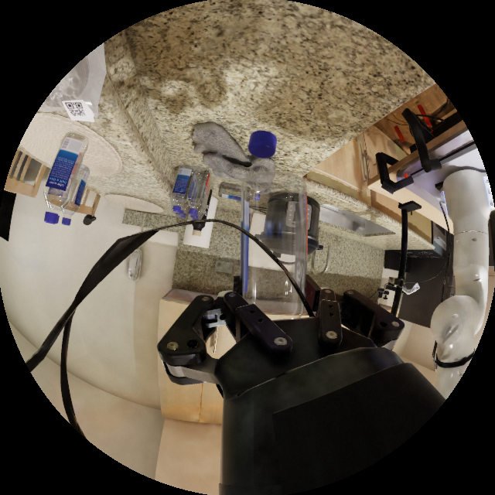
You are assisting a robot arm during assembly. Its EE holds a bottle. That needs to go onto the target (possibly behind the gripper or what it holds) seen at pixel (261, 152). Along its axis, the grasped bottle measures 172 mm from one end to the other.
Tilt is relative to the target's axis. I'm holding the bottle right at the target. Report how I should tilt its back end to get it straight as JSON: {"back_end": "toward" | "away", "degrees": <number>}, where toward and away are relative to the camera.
{"back_end": "toward", "degrees": 4}
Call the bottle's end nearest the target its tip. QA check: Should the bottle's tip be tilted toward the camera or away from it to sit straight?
The tip should be tilted 4° away from the camera.
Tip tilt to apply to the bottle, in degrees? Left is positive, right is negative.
-9°
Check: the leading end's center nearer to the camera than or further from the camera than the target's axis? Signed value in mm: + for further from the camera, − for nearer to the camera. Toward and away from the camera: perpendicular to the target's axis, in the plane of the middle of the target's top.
-3
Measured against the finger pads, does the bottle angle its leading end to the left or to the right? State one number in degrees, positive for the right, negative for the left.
0
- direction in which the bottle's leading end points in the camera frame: [0.01, -1.00, -0.02]
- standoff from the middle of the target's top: 34 mm
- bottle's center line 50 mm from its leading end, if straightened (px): (266, 228)
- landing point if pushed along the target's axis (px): (276, 153)
